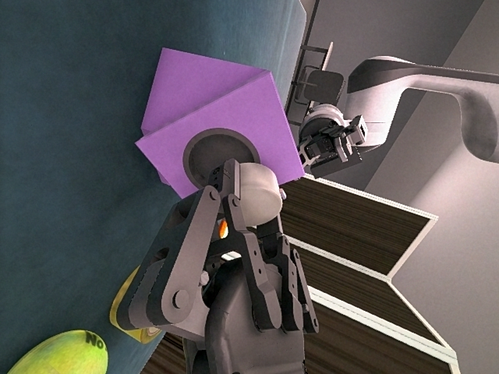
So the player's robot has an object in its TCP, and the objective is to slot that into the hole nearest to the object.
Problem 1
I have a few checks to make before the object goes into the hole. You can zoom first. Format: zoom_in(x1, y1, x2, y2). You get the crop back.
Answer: zoom_in(150, 100, 340, 290)
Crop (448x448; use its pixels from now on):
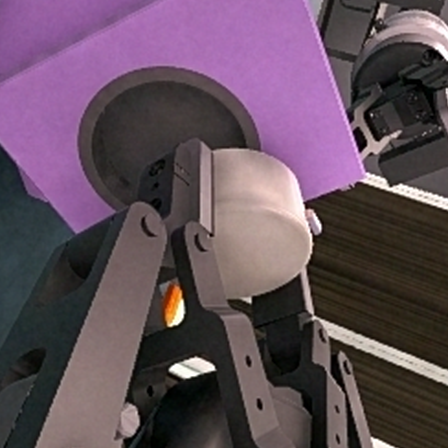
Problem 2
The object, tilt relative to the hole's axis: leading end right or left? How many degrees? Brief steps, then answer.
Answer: Leading end at (229, 202)
20 mm back along its center line: (233, 243)
If it were straight, that would be at (229, 234)
The difference has a component of 5.2 px right
At about 2.85 px/mm, that's 5.2 / 2.85 = 1.8 mm
Its back end leans asin(1.8 / 20) = 5° that way, so its leading end points left
So: left, 5°
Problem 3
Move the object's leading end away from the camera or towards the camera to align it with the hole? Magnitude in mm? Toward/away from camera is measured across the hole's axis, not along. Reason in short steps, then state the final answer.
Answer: Leading end at (229, 202), hole at (170, 157)
Gap along the axis ≈ 8.0 mm
Pushed straight in, it lands at (229, 191)
Its miss has a component of 27.7 px away from the camera
Scale that way ≈ 2.23 px/mm
Offset = 27.7 / 2.23 = 12.4 mm
So: towards, 12.4 mm
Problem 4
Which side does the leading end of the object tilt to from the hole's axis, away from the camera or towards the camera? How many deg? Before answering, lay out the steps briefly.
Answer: If it were straight, the object would be seen about 34° from end-on
It's seen about 47° from end-on
Its back end leans 47 - 34 = 13° away from the camera, so its leading end points towards the camera
So: towards, 13°
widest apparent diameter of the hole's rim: 158 px
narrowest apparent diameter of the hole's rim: 137 px
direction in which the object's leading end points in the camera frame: [-0.08, -0.73, 0.68]
